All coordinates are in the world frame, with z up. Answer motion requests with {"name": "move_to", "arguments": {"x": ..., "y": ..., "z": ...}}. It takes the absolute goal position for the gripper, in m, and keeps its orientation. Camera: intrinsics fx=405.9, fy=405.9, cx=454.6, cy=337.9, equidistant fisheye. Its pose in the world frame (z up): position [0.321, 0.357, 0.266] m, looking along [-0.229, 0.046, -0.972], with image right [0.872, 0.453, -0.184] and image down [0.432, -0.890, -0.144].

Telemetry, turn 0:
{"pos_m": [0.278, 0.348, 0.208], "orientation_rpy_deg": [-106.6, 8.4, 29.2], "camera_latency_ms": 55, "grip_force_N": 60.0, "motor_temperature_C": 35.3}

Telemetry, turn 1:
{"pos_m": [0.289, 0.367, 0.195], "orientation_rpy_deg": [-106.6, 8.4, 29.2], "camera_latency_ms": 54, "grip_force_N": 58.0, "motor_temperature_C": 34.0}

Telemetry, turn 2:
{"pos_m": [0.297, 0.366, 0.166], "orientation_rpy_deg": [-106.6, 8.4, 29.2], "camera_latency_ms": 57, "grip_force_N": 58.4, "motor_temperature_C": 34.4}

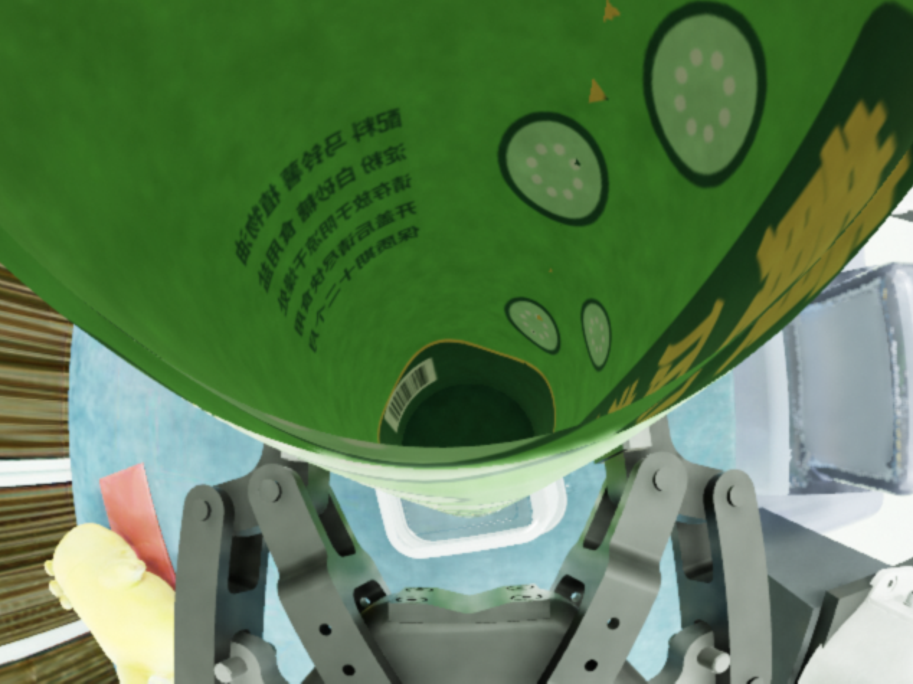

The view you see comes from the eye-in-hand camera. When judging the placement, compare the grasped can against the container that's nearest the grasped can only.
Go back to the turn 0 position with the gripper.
{"name": "move_to", "arguments": {"x": 0.278, "y": 0.348, "z": 0.208}}

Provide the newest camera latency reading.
57 ms

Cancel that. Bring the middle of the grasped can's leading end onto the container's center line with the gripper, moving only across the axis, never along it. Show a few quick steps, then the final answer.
Now at [0.297, 0.366, 0.166]
Move by [-0.013, -0.009, 0.000]
x: 0.297 - 0.013 = 0.284
y: 0.366 - 0.009 = 0.357
z: 0.166 + 0.000 = 0.166
Answer: {"name": "move_to", "arguments": {"x": 0.284, "y": 0.357, "z": 0.166}}

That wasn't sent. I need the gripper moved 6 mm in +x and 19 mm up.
{"name": "move_to", "arguments": {"x": 0.303, "y": 0.366, "z": 0.185}}
